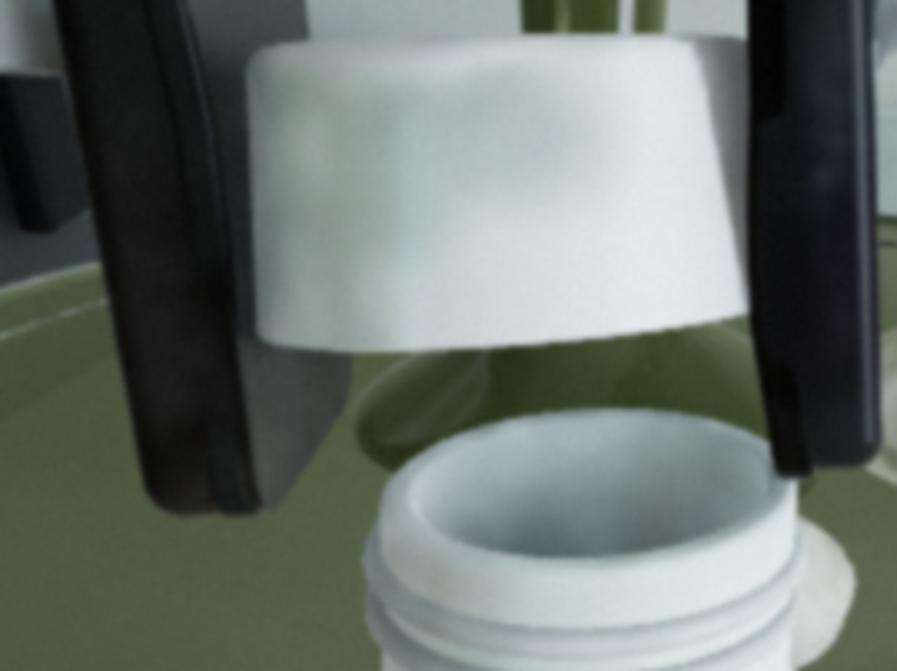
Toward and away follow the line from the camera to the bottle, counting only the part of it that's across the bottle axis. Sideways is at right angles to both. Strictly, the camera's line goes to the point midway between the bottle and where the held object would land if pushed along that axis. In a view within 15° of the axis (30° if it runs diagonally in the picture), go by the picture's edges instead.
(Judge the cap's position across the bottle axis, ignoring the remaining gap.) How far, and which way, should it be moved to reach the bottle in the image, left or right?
3.9 mm right
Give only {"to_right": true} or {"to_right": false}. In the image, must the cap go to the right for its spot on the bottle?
{"to_right": true}
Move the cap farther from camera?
Yes
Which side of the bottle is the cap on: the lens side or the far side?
the lens side
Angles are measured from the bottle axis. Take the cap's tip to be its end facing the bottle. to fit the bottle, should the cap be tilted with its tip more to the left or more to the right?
left
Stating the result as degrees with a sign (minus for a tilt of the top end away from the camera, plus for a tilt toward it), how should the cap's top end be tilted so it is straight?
+12°
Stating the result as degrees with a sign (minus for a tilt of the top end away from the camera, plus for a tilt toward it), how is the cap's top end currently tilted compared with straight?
-12°
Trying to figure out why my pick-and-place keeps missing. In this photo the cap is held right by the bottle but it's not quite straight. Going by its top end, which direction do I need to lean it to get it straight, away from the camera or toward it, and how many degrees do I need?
Toward the camera, 12°
